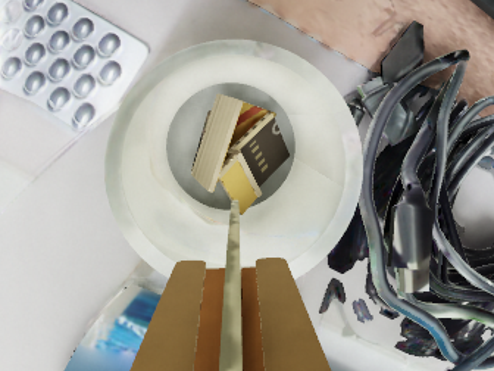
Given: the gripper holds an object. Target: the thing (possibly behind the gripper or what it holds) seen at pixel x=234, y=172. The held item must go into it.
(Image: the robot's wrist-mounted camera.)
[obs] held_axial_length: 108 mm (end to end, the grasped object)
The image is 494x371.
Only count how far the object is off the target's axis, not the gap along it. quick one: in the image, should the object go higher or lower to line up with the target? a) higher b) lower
a
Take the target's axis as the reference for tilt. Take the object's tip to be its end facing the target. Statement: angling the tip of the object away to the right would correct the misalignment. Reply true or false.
false
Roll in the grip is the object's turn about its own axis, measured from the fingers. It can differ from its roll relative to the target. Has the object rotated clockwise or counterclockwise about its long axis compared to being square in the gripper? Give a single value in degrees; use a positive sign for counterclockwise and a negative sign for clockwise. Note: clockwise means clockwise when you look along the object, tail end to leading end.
-2
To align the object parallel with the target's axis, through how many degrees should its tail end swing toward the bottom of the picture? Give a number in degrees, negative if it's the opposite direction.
+1
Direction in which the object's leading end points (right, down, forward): [-0.04, -0.28, 0.96]
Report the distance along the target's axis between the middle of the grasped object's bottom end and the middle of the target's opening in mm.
Hard to tell from nearly end-on: probably 0 to 11 mm. A look from the side would help.
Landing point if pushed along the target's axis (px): [235, 199]
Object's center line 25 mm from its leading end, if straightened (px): [237, 223]
